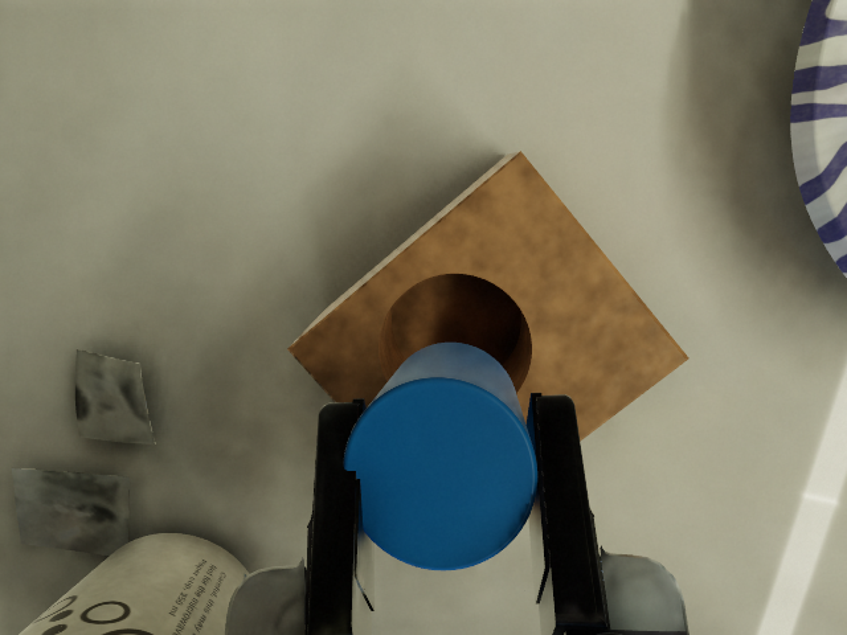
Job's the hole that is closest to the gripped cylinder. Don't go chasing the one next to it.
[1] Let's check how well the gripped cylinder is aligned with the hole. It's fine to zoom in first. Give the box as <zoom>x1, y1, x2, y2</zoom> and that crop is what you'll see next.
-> <zoom>220, 190, 660, 630</zoom>
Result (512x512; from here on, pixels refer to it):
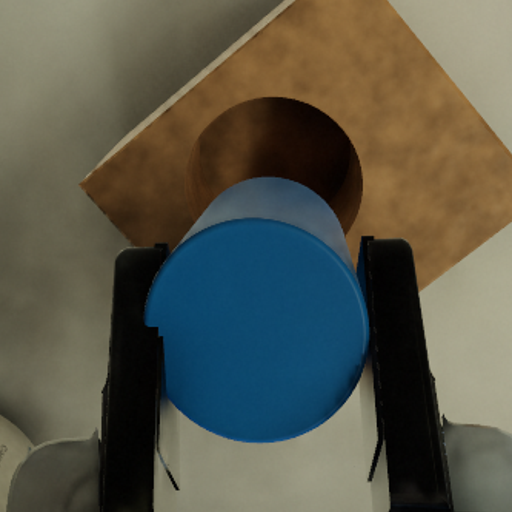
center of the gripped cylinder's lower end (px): [269, 253]
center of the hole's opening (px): [273, 185]
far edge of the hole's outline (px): [269, 270]
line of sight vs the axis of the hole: 13.5°
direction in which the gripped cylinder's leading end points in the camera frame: [0.05, -0.05, 1.00]
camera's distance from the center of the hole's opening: 18.6 cm
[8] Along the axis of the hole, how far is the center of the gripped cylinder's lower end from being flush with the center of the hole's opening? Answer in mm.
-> Can't tell exactly when looking along the axis: roughly 0 to 20 mm. A side view would settle it.
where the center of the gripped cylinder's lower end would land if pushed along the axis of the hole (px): [270, 239]
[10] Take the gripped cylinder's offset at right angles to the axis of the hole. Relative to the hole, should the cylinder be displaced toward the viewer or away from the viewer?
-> Toward the viewer
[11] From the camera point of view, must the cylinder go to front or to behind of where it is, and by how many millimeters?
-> To front, 11.6 mm
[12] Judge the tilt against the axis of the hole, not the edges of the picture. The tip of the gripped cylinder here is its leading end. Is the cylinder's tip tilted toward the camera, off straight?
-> No.
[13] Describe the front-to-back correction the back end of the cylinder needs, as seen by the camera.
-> Leaning away from the camera
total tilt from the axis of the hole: 8.3°
